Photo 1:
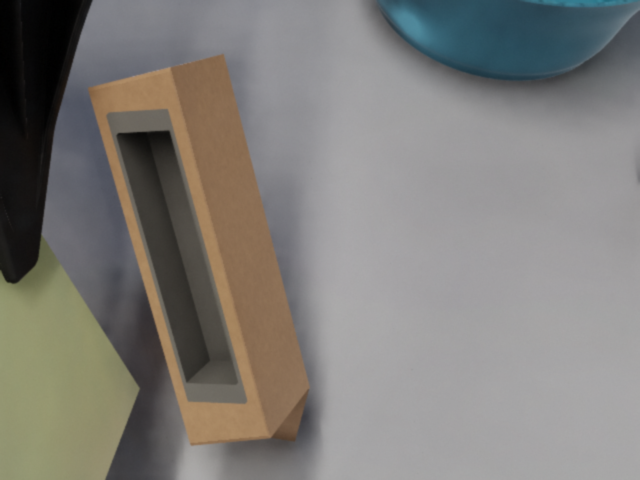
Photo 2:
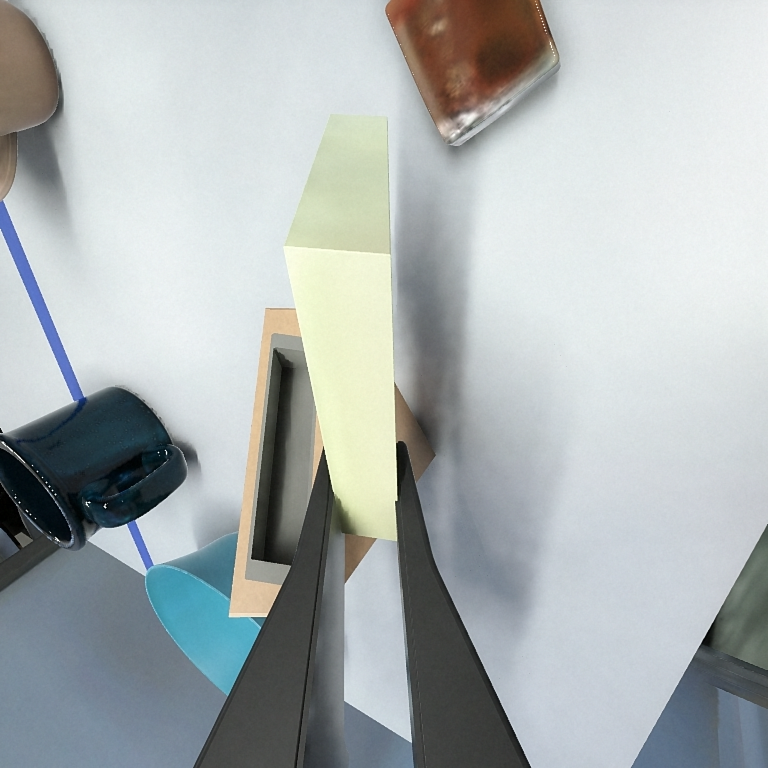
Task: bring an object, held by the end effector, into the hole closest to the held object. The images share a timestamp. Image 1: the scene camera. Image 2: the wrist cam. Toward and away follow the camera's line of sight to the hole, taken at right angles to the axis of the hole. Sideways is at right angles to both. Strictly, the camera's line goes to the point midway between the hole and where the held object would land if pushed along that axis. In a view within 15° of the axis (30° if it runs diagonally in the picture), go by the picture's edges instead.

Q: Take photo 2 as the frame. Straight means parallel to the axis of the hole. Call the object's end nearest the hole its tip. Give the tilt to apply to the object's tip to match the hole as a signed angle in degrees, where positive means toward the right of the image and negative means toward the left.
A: +7°

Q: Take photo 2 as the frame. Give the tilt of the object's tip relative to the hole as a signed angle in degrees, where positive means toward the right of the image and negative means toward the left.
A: -7°

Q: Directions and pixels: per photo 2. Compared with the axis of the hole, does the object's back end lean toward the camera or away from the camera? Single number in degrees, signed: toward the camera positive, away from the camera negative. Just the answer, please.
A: -23

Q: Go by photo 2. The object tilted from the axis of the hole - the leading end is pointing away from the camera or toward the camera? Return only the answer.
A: toward

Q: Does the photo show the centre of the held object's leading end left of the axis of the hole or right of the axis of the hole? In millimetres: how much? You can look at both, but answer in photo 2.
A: right, 27.8 mm
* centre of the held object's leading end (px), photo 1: (58, 298)
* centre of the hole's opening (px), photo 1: (178, 261)
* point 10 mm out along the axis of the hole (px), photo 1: (162, 271)
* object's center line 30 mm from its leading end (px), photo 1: (15, 380)
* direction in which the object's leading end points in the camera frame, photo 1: [0.16, -0.63, 0.76]
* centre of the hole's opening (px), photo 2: (286, 446)
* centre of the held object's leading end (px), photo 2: (372, 429)
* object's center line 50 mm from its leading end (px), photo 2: (369, 286)
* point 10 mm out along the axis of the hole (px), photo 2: (281, 438)
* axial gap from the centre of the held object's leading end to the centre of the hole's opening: 17.3 mm
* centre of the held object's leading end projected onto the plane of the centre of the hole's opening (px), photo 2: (372, 444)
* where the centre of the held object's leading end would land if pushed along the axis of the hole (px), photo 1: (90, 279)
